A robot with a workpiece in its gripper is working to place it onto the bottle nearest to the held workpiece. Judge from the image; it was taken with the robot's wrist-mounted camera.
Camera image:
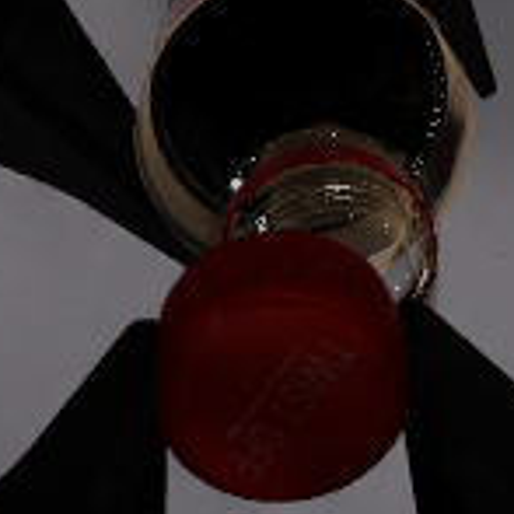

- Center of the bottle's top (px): (337, 305)
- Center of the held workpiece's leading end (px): (278, 335)
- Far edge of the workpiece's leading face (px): (292, 434)
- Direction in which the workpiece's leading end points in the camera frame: [-0.06, -0.29, 0.96]
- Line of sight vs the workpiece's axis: 36°
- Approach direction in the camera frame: [-0.05, -0.25, 0.97]
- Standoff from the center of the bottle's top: 1.2 mm
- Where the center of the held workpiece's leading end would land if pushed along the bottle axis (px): (278, 329)

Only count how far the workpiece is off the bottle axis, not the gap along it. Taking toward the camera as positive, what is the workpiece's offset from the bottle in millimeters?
-2.2 mm

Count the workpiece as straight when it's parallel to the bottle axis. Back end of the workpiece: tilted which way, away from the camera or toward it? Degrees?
Away from the camera, 2°

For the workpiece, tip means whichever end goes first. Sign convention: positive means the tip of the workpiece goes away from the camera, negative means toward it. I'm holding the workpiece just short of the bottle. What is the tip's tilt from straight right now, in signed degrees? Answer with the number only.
-2
